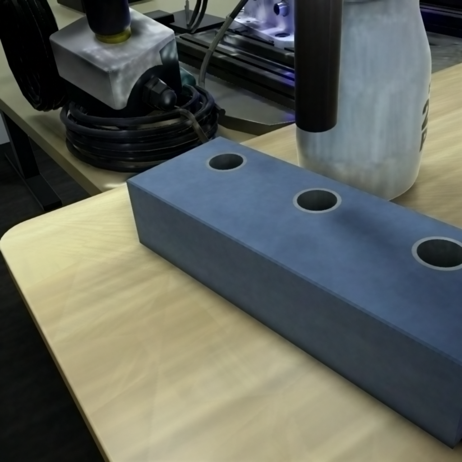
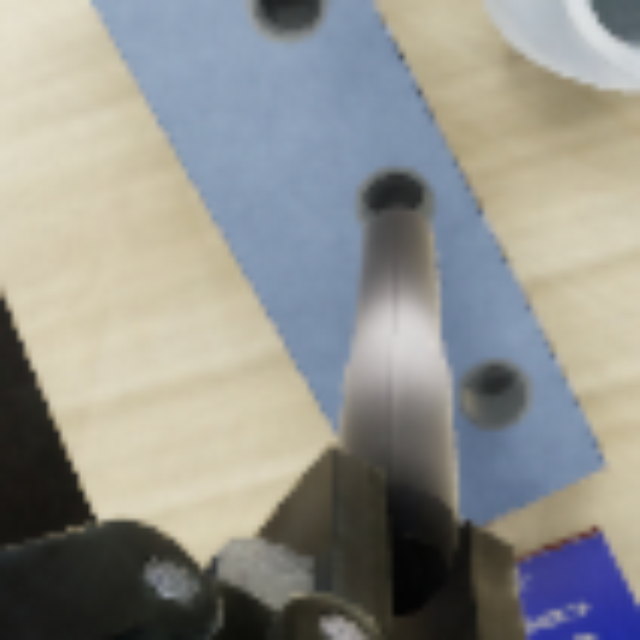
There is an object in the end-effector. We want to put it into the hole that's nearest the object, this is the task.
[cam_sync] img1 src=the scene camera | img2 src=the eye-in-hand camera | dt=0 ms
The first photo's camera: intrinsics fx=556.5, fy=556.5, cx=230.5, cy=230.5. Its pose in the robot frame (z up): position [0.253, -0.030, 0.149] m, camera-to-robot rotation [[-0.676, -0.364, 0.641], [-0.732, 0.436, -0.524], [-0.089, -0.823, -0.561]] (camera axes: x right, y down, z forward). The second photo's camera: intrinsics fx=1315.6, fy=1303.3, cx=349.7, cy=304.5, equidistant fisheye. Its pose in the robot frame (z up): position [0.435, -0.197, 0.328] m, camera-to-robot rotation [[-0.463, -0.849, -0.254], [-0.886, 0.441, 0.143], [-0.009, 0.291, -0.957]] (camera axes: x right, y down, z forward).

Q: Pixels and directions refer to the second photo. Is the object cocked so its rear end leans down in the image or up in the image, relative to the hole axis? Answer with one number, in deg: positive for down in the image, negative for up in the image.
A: 7
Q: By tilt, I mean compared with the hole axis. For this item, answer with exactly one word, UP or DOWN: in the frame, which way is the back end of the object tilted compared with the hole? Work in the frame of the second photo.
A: DOWN
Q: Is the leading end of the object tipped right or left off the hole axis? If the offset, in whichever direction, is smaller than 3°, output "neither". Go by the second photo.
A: neither
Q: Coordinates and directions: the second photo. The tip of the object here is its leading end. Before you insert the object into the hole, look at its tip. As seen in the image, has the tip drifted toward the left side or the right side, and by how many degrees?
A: The right side, 2 degrees
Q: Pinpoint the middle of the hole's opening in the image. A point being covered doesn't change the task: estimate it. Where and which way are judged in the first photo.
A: (316, 200)
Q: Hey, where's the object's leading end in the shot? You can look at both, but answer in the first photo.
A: (316, 122)
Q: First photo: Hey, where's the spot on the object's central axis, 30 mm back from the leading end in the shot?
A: (317, 40)
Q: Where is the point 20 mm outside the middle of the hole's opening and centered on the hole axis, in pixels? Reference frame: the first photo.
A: (316, 153)
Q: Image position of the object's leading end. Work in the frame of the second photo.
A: (398, 239)
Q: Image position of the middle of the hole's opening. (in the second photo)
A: (395, 205)
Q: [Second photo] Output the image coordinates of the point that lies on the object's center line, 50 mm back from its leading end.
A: (397, 342)
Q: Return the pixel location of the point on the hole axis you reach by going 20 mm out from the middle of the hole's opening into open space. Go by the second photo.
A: (397, 225)
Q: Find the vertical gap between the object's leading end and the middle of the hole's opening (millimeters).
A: 32 mm
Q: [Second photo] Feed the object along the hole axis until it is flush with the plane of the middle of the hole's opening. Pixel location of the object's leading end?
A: (394, 205)
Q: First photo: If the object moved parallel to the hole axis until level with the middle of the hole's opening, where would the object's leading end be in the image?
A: (316, 200)
